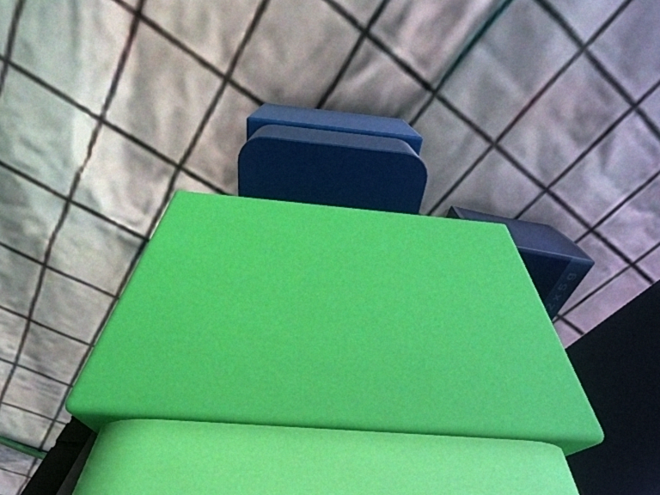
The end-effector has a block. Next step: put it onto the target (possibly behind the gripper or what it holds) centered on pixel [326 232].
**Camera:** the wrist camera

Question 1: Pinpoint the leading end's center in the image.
(327, 300)
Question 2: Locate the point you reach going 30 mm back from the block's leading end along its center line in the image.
(323, 431)
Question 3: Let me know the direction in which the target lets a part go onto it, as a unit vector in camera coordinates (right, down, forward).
[0.00, -0.50, 0.87]
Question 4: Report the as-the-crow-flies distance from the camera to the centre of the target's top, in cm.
11.8 cm
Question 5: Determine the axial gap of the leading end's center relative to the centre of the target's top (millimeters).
36 mm
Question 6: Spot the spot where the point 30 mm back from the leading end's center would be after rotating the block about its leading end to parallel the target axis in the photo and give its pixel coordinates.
(327, 407)
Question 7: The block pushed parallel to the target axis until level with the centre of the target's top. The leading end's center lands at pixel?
(327, 233)
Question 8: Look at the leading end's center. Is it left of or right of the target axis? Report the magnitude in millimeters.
0 mm
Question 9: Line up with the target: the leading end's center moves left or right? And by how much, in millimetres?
0 mm
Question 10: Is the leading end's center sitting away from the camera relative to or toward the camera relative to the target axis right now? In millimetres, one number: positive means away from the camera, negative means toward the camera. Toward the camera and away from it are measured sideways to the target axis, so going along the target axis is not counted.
0
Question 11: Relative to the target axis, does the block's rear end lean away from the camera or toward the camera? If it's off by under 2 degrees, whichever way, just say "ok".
away
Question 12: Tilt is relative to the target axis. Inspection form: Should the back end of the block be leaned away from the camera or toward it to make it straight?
The back end should be leaned 17.5° toward the camera.
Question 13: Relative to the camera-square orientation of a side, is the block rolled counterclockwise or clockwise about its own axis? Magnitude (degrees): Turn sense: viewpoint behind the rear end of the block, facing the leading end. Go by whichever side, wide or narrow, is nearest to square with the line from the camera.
clockwise, 5.4 degrees
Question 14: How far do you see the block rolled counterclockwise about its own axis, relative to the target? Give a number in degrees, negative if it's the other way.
-0.3
